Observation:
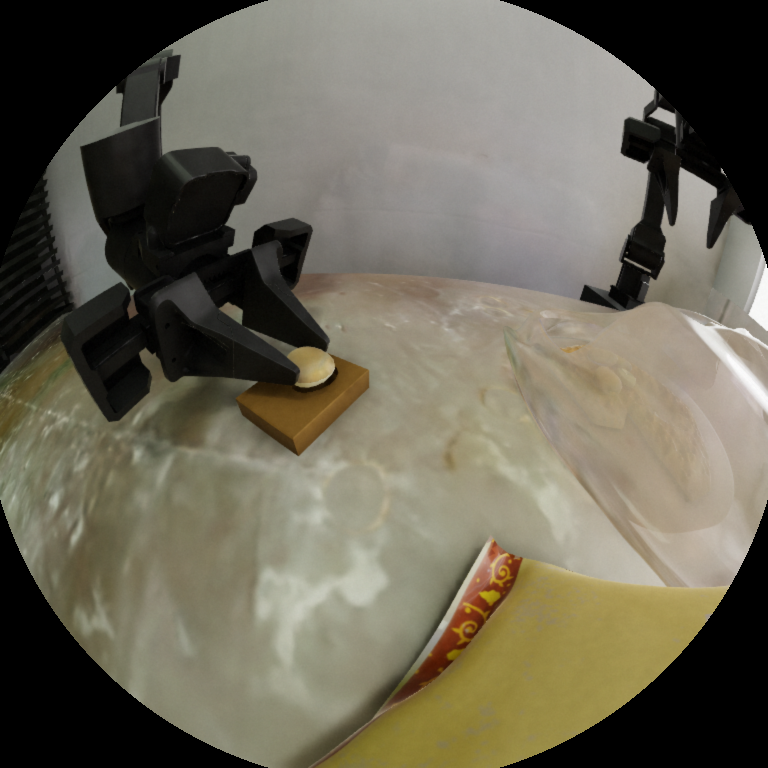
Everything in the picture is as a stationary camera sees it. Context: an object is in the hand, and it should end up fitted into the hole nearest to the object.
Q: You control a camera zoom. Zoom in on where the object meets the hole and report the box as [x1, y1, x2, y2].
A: [250, 310, 370, 430]
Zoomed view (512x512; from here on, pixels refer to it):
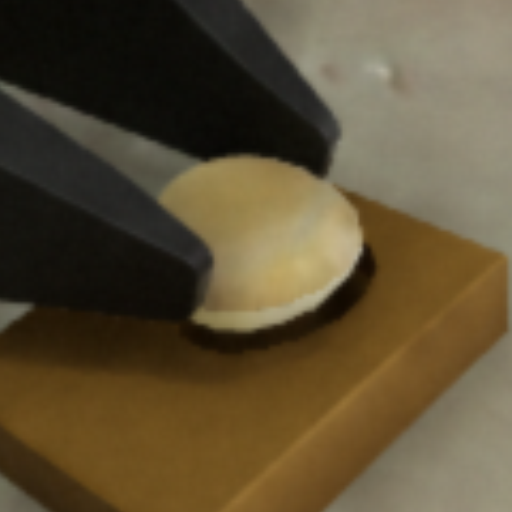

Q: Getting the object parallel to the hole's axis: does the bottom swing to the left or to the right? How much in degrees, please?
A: 7 degrees right

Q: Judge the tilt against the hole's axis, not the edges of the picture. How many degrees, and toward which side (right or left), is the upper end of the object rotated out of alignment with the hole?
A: 7° to the right

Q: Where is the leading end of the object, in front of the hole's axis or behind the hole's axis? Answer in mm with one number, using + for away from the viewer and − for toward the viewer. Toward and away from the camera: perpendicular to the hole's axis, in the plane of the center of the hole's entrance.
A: -6.1

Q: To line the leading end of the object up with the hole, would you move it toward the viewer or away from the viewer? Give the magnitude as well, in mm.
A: 6.1 mm away

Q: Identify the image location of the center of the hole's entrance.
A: (260, 275)

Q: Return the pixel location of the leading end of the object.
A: (250, 265)

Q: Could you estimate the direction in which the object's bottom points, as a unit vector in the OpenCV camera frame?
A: [-0.17, 0.72, 0.67]

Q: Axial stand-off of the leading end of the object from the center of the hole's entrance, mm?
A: 6.5 mm

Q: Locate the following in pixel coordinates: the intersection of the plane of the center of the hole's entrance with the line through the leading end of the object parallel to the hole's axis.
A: (257, 303)

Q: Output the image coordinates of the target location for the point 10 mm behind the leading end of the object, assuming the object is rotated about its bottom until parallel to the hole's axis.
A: (240, 200)
